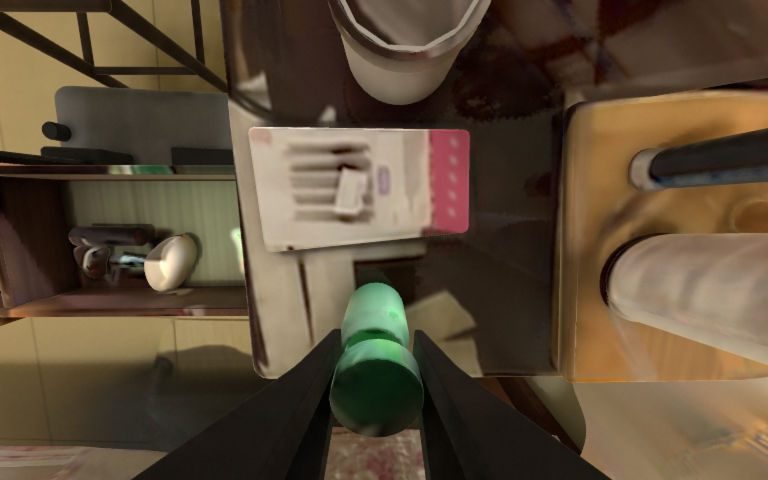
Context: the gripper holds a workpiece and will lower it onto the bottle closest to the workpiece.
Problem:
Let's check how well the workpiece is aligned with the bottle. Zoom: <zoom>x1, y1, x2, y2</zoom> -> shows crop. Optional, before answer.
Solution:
<zoom>310, 300, 470, 460</zoom>
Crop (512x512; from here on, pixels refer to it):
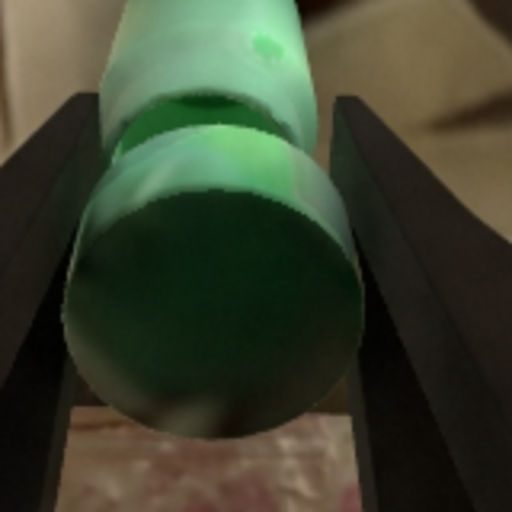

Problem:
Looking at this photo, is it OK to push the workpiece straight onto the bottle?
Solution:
No. Tilt the workpiece's back end 4.5° to the near side, pivoting on its leading end. Shift the workpiece 2 mm left and 1 mm to the near side. Then slide it straight on.
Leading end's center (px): (214, 241)
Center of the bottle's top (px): (202, 183)
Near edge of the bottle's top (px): (206, 83)
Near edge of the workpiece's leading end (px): (219, 121)
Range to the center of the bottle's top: 11.4 cm
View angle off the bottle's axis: 31.9°

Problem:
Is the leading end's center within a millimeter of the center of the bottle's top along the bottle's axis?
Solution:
No
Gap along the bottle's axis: 9 mm
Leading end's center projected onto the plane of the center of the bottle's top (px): (215, 195)
